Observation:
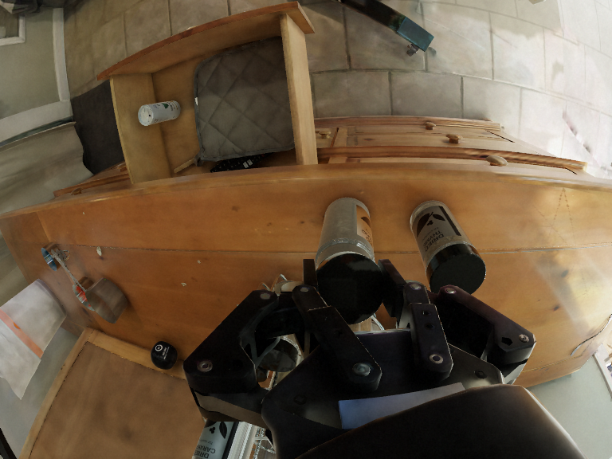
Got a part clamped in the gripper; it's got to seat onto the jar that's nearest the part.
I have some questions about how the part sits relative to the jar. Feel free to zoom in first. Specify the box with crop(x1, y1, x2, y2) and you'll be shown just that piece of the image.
crop(280, 230, 390, 340)
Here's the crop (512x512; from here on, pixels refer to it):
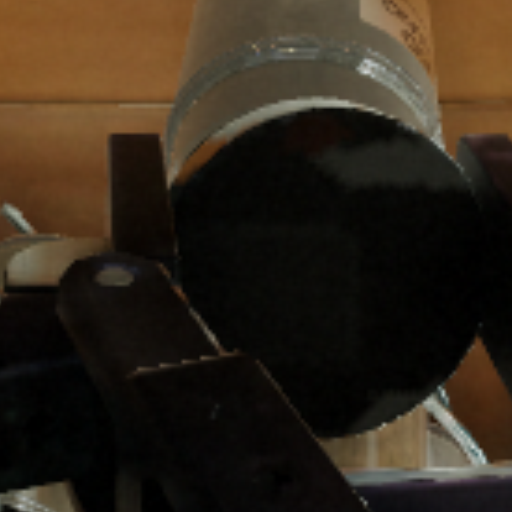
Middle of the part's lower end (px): (312, 259)
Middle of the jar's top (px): (299, 214)
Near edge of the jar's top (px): (304, 101)
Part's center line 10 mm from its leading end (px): (326, 275)
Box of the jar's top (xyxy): [162, 101, 436, 312]
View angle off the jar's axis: 40 degrees
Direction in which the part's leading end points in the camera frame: [-0.03, 0.00, 1.00]
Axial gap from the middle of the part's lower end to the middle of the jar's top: 12.4 mm
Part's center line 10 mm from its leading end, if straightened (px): (308, 310)
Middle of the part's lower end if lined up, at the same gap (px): (294, 272)
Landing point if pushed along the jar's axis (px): (315, 201)

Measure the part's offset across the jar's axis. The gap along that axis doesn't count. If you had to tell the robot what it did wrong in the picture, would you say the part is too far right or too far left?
I'd say it's too far right.

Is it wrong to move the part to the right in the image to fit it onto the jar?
Yes

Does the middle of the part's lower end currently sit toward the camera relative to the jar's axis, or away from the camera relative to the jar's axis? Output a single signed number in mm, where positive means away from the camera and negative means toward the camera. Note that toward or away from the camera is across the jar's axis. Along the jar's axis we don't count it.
-2.6

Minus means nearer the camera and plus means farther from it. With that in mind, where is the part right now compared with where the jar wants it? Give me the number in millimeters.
-2.6 mm

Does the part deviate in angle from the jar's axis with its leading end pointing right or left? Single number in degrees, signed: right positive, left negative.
-11

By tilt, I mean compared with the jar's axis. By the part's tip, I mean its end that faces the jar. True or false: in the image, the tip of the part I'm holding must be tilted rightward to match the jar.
True

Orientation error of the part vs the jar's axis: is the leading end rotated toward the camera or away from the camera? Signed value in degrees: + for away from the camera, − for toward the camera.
30

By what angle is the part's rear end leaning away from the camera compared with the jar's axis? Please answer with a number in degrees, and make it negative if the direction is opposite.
-30
